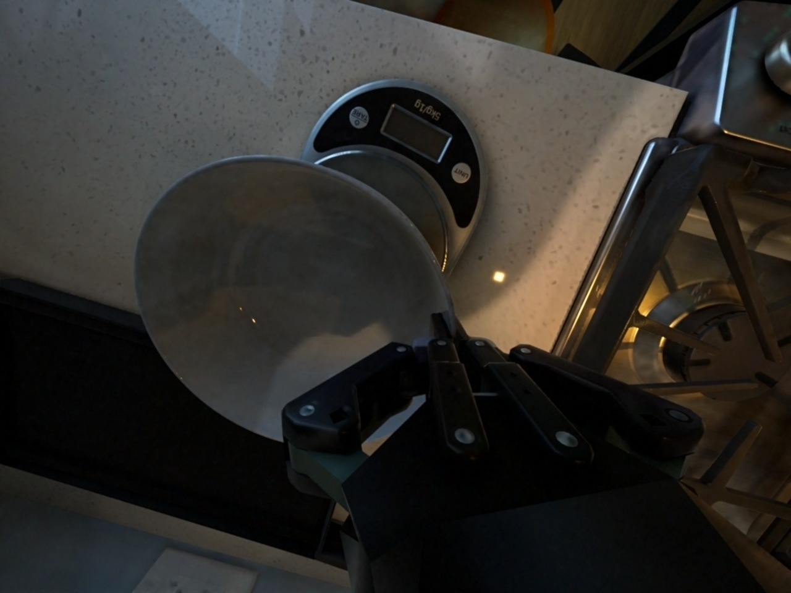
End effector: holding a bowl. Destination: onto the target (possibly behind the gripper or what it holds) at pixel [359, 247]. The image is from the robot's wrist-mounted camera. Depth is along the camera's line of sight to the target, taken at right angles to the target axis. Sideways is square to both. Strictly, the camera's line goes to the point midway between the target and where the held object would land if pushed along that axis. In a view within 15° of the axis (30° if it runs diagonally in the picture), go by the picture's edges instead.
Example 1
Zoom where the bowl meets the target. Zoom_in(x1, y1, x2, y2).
zoom_in(140, 80, 540, 480)
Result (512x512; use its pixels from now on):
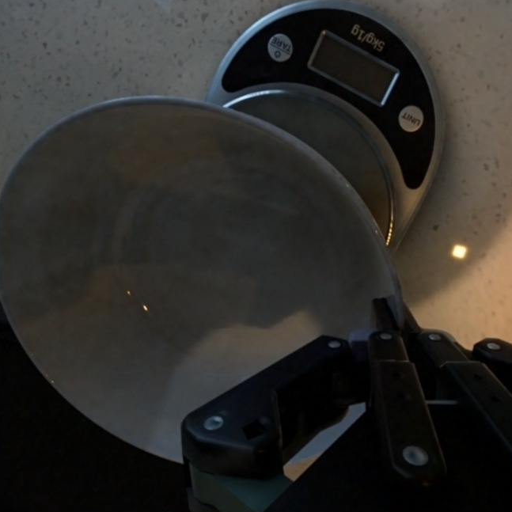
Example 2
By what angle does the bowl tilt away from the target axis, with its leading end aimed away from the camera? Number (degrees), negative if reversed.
-7
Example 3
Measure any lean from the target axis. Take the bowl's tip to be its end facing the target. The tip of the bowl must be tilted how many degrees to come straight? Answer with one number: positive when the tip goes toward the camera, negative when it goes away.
-7°
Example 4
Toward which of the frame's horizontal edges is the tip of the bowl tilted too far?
Toward the top edge
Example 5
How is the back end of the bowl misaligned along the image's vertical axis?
Tilted down
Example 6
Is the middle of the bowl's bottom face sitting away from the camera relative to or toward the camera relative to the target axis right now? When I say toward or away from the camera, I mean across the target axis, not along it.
away
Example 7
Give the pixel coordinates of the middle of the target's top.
(280,214)
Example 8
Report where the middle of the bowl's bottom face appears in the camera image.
(244,267)
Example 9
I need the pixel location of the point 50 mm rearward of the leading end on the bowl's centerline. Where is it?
(211,307)
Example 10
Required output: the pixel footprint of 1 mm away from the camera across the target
1.6
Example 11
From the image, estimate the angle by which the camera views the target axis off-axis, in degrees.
12°
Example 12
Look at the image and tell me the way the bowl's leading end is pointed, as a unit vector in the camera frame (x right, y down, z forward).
[0.10, -0.41, 0.91]
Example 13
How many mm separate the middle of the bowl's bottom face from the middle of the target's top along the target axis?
Hard to tell when looking along the axis: probably 2 to 26 mm. A side view would help.
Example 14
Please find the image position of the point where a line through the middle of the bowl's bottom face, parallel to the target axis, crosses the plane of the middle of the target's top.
(252,261)
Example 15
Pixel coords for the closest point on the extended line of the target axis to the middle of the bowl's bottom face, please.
(274,216)
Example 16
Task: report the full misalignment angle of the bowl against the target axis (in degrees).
10°
